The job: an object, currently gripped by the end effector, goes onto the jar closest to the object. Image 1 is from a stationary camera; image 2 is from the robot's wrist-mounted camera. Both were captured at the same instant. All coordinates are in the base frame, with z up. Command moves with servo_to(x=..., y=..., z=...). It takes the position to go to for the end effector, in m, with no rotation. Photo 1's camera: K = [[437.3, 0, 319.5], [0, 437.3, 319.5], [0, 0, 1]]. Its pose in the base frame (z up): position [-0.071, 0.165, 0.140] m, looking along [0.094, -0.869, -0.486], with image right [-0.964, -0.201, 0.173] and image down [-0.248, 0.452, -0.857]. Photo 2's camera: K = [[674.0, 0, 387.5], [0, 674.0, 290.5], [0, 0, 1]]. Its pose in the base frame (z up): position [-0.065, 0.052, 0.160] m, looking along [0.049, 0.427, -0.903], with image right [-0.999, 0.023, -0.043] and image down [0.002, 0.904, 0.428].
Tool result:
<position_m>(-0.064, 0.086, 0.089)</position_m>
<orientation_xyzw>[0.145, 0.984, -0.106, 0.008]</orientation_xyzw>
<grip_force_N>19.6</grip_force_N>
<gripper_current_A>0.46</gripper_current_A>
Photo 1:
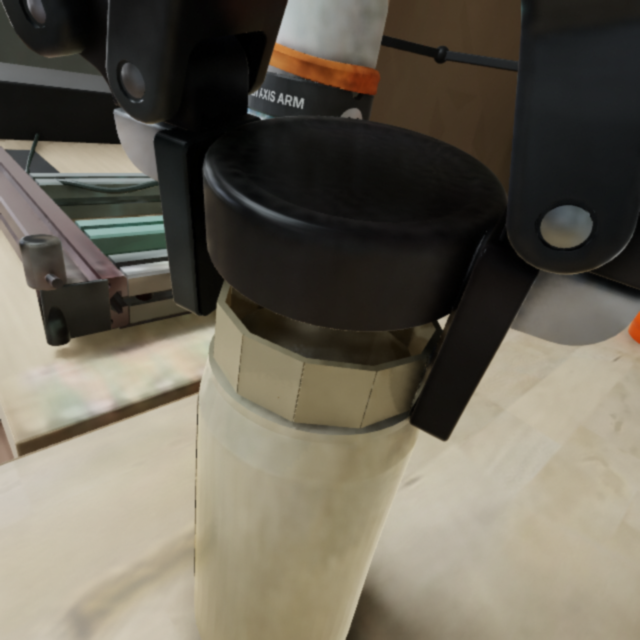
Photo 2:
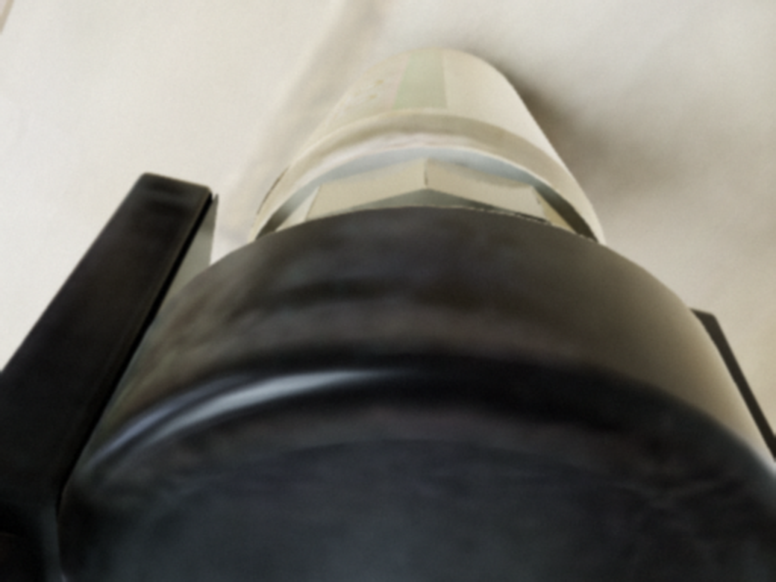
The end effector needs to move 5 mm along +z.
servo_to(x=-0.064, y=0.086, z=0.094)

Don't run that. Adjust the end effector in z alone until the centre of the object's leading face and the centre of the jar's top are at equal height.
servo_to(x=-0.064, y=0.086, z=0.078)
